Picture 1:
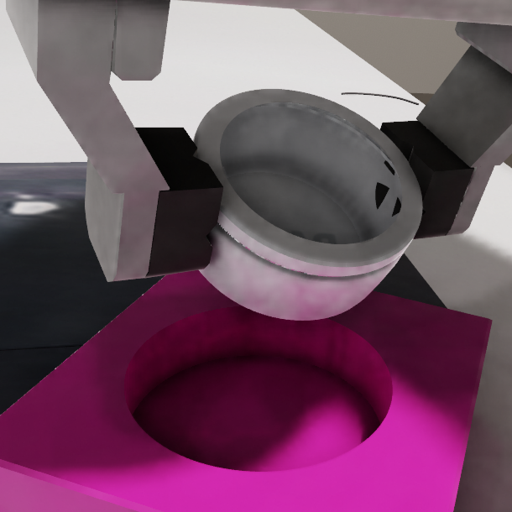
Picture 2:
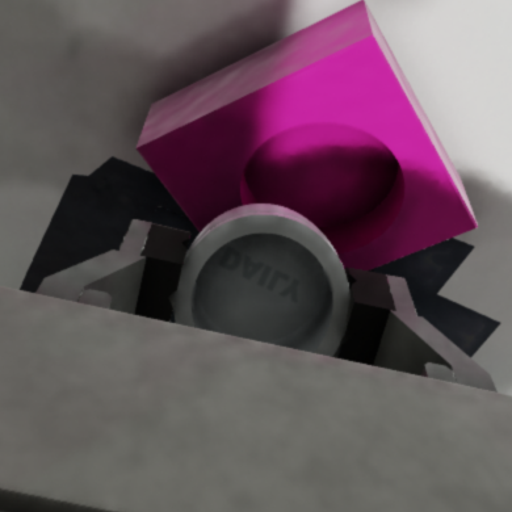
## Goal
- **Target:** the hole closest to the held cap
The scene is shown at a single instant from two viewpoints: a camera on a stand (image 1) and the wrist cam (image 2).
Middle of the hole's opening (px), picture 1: (262, 374)
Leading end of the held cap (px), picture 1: (281, 237)
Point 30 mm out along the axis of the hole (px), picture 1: (275, 206)
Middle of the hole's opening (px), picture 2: (322, 192)
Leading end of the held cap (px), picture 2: (260, 277)
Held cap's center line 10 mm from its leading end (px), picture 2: (261, 290)
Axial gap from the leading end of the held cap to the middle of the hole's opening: 14.0 mm
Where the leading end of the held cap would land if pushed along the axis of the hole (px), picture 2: (262, 239)
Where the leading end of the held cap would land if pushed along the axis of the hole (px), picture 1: (275, 303)
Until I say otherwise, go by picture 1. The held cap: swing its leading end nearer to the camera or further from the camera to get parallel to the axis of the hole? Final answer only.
Nearer
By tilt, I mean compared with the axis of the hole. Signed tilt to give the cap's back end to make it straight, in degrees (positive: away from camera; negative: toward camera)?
+23°
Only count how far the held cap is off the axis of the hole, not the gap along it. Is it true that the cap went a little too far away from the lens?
Yes
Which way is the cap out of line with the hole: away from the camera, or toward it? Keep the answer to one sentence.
It is out of line away from the camera.
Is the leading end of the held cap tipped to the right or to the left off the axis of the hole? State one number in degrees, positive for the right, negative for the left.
-14
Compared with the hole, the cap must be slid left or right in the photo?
Left
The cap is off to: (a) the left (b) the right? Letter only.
b
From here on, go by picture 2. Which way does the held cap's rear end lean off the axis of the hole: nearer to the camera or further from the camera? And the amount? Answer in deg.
27° nearer
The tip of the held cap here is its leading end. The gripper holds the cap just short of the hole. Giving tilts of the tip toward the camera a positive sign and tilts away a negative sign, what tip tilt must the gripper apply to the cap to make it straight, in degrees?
+27°
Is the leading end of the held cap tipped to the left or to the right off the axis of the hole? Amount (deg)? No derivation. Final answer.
4° left
